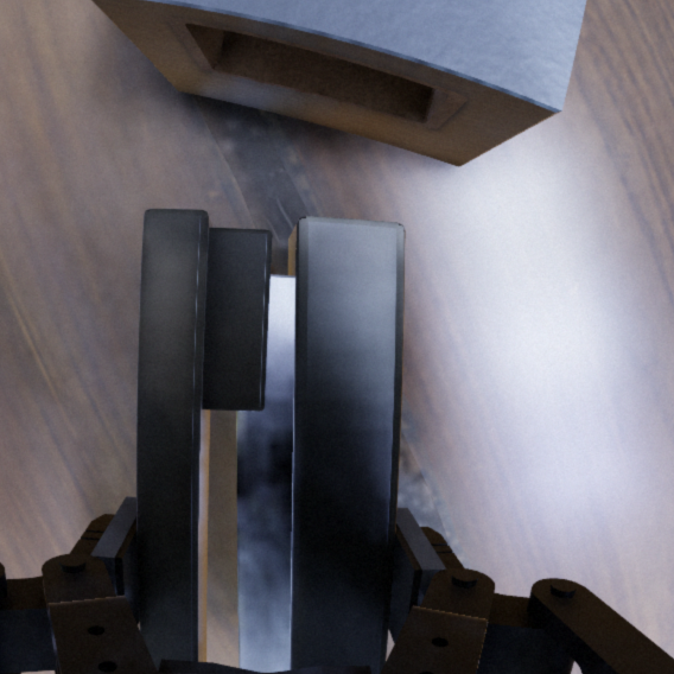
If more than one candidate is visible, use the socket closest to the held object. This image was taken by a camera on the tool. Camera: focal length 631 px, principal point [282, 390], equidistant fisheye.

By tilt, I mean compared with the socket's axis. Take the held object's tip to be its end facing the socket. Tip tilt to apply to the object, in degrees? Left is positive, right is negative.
-13°
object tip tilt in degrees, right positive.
-13
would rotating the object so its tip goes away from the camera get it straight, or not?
no
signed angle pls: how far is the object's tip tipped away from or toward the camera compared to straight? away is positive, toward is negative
+7°
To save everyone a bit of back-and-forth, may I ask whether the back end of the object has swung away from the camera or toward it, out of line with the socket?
Toward
